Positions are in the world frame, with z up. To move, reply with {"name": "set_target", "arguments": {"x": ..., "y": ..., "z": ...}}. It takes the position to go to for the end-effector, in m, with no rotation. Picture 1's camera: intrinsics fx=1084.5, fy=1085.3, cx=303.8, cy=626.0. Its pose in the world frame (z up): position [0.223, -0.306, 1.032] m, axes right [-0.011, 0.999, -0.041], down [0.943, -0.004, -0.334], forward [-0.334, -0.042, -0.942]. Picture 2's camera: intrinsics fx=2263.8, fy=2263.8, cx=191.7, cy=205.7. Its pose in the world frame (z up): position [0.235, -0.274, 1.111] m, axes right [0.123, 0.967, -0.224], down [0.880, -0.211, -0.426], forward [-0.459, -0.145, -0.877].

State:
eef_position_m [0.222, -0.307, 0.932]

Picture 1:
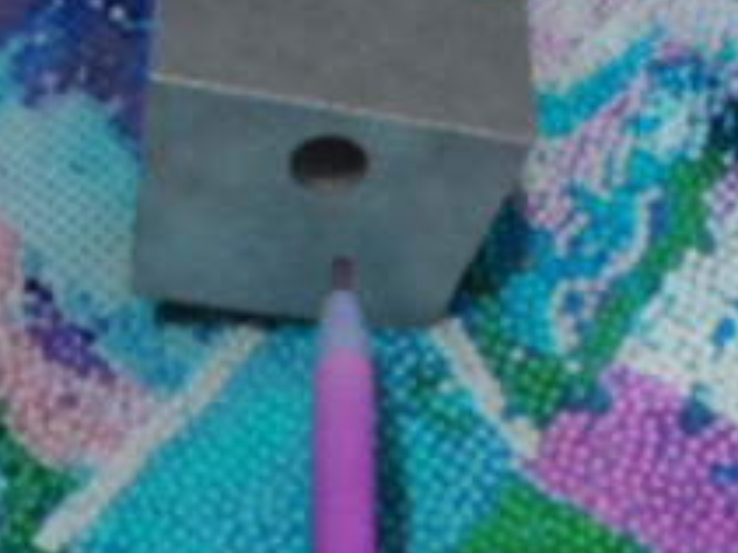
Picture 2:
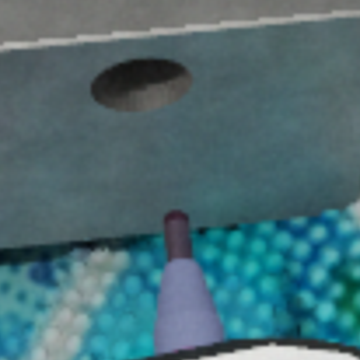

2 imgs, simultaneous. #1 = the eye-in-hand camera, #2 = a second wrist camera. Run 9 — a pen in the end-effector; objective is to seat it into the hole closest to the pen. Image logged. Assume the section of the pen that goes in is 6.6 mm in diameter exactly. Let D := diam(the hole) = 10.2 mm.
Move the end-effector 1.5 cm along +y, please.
{"name": "set_target", "arguments": {"x": 0.222, "y": -0.292, "z": 0.932}}
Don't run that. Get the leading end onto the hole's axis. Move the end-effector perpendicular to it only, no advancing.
{"name": "set_target", "arguments": {"x": 0.222, "y": -0.309, "z": 0.932}}
